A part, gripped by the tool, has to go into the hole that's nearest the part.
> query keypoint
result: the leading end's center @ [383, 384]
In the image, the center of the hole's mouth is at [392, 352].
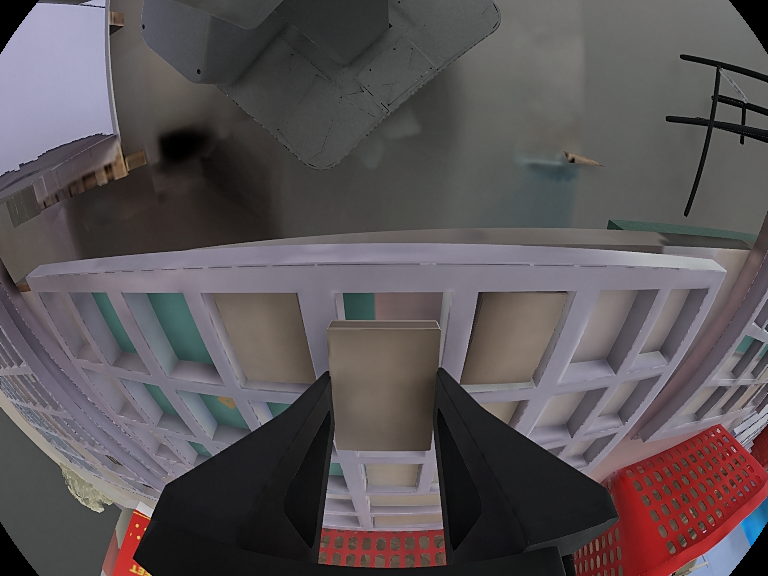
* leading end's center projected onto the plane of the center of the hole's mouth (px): [384, 364]
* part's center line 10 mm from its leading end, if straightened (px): [383, 405]
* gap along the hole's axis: 10.7 mm
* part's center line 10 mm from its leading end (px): [383, 398]
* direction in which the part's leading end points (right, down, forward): [0.01, -0.21, 0.98]
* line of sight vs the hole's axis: 44°

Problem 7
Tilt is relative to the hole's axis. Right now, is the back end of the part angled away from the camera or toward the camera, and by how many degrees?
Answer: Toward the camera, 20 degrees

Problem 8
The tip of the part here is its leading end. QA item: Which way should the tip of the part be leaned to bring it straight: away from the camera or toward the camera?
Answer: The tip should be leaned 20° toward the camera.

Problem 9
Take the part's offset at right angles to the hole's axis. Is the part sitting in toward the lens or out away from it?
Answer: out

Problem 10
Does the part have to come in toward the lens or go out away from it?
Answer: in

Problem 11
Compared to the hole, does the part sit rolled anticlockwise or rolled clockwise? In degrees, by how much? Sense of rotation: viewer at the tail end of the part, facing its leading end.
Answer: clockwise, 1°
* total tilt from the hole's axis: 20°
